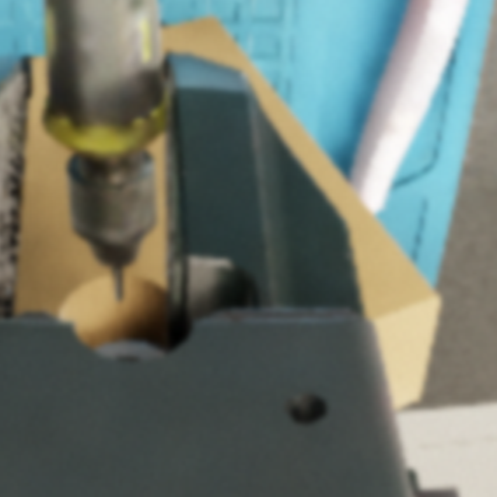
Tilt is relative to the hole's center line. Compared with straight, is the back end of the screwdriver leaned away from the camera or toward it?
Away from the camera

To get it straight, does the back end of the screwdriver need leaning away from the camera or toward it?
Toward the camera
